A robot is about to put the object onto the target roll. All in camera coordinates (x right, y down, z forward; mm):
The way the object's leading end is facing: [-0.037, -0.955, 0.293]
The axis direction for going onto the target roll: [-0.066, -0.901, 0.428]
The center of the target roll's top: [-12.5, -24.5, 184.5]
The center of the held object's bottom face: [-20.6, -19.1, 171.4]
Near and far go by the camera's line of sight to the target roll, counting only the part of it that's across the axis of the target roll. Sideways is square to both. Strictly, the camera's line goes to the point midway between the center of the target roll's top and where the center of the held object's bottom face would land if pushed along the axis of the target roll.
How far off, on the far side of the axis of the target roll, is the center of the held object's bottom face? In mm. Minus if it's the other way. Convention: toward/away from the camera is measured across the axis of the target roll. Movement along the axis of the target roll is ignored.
-9.0
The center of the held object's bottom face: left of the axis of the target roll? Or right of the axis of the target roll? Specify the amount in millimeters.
left, 9.4 mm
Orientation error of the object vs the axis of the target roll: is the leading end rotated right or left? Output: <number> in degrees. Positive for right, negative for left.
1
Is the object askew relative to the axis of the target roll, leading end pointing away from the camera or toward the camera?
toward
